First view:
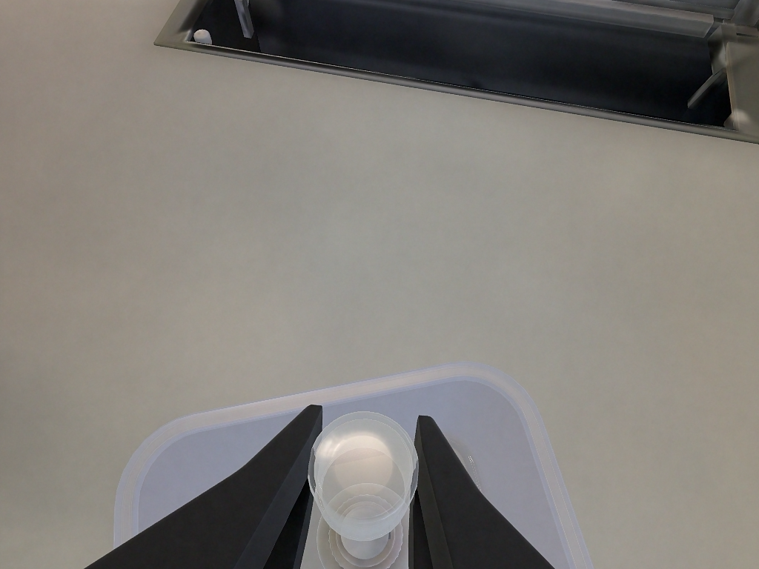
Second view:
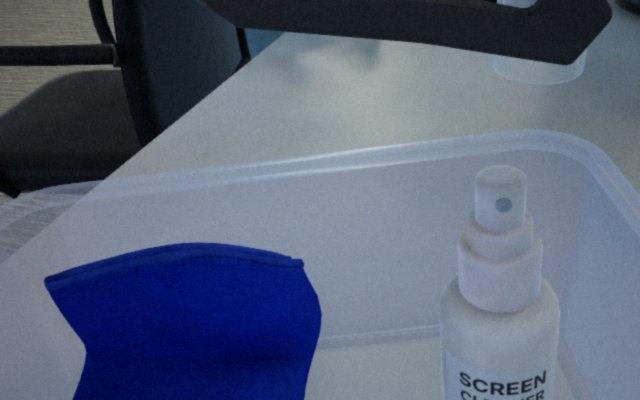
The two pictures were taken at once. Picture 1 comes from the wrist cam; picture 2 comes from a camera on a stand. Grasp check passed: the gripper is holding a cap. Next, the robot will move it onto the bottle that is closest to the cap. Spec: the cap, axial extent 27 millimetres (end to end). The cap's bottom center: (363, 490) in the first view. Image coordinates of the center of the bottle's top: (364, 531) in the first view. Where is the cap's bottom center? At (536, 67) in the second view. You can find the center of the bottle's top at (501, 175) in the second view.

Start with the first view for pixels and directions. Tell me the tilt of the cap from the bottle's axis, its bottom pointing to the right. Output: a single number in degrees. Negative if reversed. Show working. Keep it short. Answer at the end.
Bottom at (363, 490)
20 mm back along its center line: (363, 472)
If it were straight, that would be at (361, 479)
The difference has a component of 1.8 px to the right
At about 5.02 px/mm, that's 1.8 / 5.02 = 0.4 mm
Its top leans asin(0.4 / 20) = 1° that way, so its bottom points to the left
Answer: -1

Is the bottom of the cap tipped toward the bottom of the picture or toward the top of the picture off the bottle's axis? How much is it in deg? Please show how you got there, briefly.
Bottom at (363, 490)
20 mm back along its center line: (363, 472)
If it were straight, that would be at (361, 479)
The difference has a component of 7.5 px toward the top of the picture
At about 5.3 px/mm, that's 7.5 / 5.3 = 1.4 mm
Its top leans asin(1.4 / 20) = 4° that way, so its bottom points toward the bottom of the picture
Answer: 4 degrees down

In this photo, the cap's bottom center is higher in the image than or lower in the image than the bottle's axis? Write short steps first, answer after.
Bottom at (363, 490), bottle at (364, 531)
Gap along the axis ≈ 30.6 mm
Pushed straight on, it lands at (365, 501)
Its miss has a component of 30.5 px toward the top of the picture
Scale that way ≈ 3.88 px/mm
Offset = 30.5 / 3.88 = 7.9 mm
Answer: higher
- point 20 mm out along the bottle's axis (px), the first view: (363, 529)
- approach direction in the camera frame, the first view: [-0.01, 0.46, 0.89]
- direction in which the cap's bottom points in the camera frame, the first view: [-0.03, 0.52, 0.85]
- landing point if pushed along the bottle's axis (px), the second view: (531, 175)
